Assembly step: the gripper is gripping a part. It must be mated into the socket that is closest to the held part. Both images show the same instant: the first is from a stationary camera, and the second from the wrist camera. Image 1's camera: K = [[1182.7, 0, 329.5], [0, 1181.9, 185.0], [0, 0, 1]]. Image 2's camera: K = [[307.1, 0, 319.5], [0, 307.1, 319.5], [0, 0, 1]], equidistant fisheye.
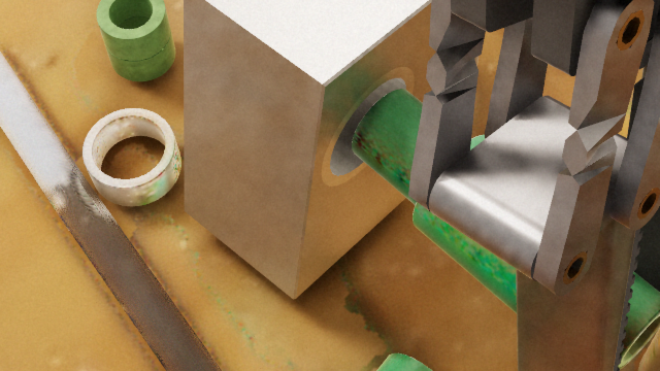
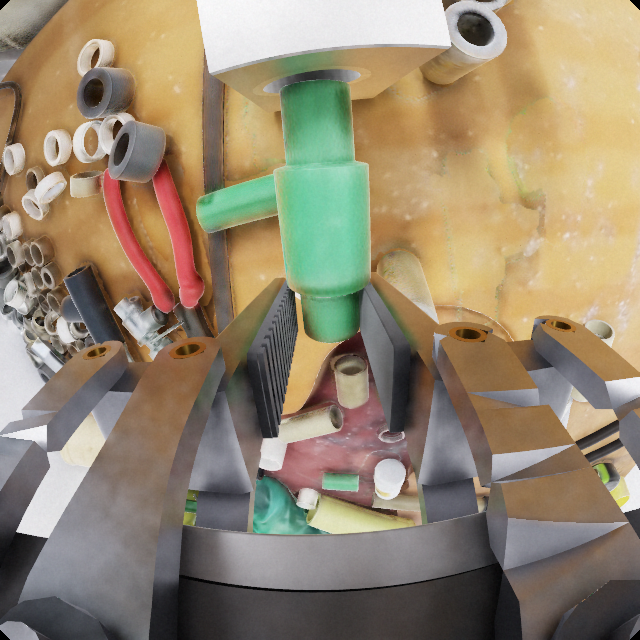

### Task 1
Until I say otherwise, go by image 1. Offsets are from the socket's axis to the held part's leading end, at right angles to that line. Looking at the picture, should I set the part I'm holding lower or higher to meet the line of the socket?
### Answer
lower

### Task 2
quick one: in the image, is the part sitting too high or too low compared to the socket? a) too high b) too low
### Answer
a

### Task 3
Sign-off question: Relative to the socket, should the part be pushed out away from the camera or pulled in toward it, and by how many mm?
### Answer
Out away from the camera, 3 mm

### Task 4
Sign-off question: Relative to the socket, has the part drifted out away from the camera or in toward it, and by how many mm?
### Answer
In toward the camera, 3 mm

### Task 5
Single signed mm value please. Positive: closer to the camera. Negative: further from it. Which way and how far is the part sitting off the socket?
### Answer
3

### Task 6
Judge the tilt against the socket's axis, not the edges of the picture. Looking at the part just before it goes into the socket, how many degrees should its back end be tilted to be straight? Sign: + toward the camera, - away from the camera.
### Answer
-4°

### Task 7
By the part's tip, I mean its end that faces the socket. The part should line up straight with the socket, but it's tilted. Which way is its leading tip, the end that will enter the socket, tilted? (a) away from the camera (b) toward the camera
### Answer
a

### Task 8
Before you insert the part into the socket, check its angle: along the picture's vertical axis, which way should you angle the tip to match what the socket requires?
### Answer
Down

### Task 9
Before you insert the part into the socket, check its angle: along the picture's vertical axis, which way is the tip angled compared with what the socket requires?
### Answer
Up

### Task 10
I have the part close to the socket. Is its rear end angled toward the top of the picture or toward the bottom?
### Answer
Bottom
